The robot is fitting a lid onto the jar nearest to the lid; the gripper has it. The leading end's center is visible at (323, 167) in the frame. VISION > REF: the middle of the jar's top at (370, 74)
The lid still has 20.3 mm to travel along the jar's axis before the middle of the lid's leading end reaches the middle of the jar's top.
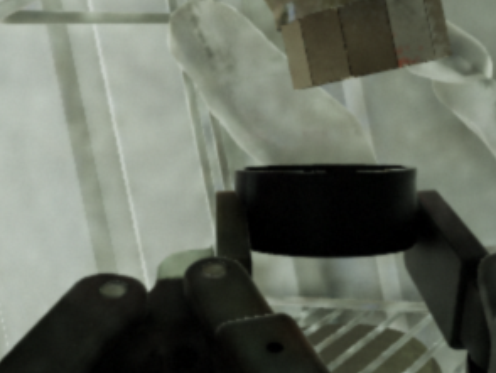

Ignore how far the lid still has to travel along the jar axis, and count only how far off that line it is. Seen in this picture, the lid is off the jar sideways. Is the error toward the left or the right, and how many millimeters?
Toward the left, 15.8 mm
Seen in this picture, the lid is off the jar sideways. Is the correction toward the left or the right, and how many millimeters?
Toward the right, 15.8 mm
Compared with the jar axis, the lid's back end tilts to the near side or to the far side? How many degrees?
Near side, 5°
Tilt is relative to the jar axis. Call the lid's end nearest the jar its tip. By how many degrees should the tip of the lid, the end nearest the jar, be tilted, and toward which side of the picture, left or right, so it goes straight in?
10° to the left
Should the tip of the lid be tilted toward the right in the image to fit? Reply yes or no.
no
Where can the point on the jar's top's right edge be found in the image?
(451, 57)
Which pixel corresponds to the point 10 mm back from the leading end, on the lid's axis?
(324, 207)
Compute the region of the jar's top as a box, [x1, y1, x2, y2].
[294, 57, 451, 90]
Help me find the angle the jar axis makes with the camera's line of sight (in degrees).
90°
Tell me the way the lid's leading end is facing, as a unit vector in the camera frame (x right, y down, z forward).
[-0.02, -1.00, -0.01]
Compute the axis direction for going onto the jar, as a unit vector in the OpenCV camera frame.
[-0.21, -0.98, -0.05]
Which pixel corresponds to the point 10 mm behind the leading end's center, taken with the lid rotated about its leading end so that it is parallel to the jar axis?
(331, 206)
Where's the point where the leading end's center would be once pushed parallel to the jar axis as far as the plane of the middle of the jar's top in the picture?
(307, 87)
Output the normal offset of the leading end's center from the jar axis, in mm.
16.2 mm
